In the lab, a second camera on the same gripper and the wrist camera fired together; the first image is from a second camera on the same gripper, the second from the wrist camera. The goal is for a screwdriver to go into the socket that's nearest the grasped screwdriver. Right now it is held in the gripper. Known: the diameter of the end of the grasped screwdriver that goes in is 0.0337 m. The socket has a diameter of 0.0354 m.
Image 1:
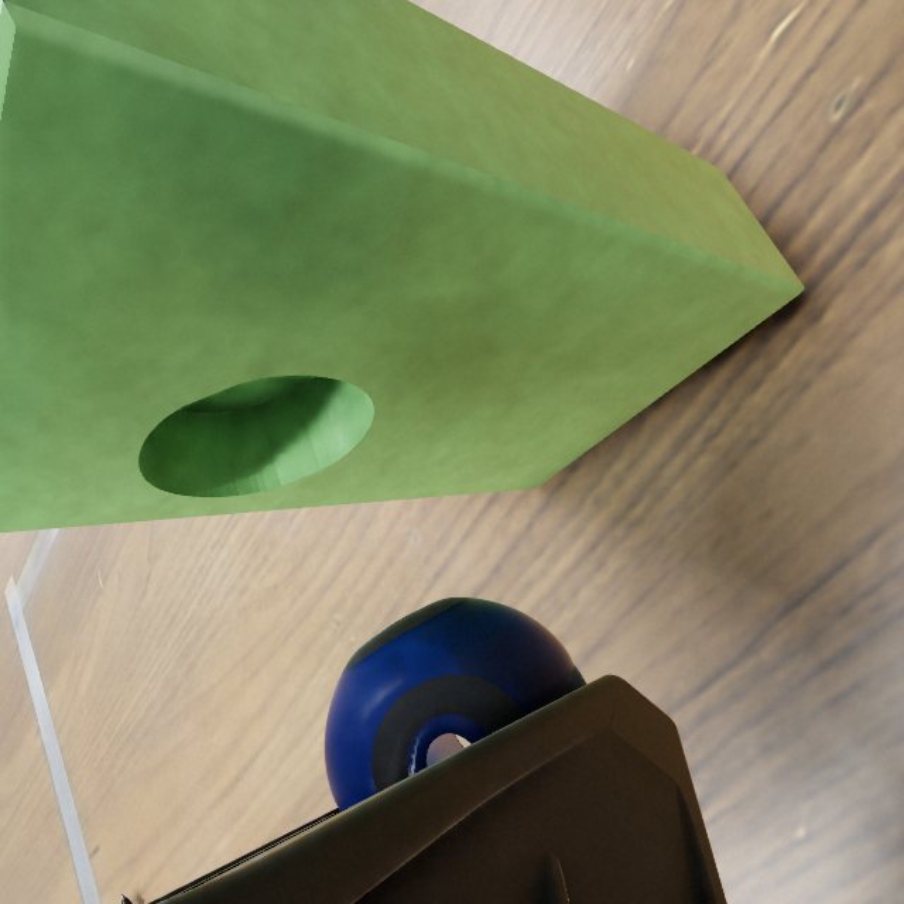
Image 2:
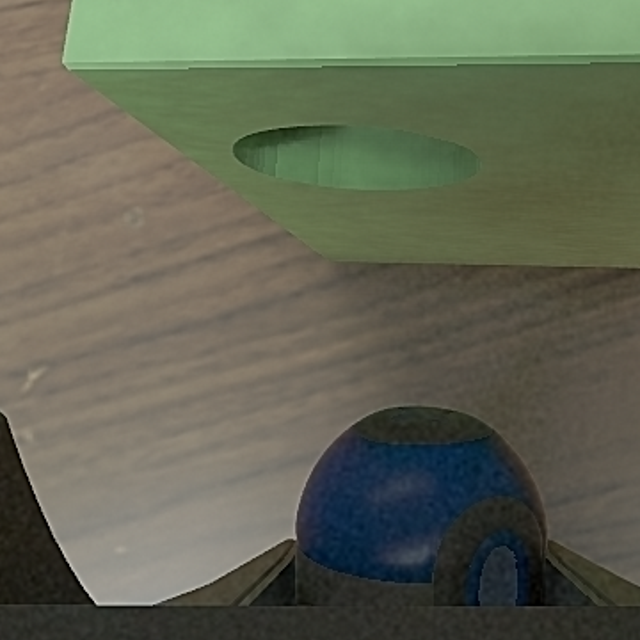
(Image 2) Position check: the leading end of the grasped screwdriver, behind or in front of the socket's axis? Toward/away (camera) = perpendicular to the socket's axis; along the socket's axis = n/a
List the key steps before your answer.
Image 2: leading end at x=424, y=412, socket at x=357, y=161
Image 1: leading end at x=397, y=620, socket at x=263, y=443
Let g be the gap along the axis, d the offset away from image 2's camera, and s the offset to the right in image 2
s ≈ 11.1 mm
In image 2 it looks 33.4 mm out along the axis: 0.97 g + 0.25 d - 0.01 s = 33.4
In image 1 it looks 10.0 mm across the axis (right is positive): 0.76 d + 0.65 s = 10.0
Solving: g = 33.6 mm, d = 3.7 mm
Final answer: Behind
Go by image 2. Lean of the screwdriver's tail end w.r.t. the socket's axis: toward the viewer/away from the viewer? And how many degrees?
14 degrees away
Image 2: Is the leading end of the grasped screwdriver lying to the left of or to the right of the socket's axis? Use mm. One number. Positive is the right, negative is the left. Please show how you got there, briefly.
Leading end at x=424, y=412, socket at x=357, y=161
Gap along the axis ≈ 33.7 mm
Pushed straight in, it lands at x=433, y=171
Its miss has a component of 76.6 px to the right
Scale that way ≈ 6.91 px/mm
Offset = 76.6 / 6.91 = 11.1 mm
Final answer: +11.1
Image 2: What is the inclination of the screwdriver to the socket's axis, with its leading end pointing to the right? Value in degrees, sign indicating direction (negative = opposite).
-1
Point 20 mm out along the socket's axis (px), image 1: x=298, y=562
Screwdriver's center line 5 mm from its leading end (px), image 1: x=416, y=654
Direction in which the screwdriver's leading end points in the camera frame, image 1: [-0.51, -0.84, 0.18]
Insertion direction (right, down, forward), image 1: [-0.35, -0.86, 0.37]
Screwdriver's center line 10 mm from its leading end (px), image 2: x=422, y=488
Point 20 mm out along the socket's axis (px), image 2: x=348, y=302
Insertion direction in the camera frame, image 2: [0.05, -0.94, 0.33]
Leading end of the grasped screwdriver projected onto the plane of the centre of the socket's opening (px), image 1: x=324, y=407
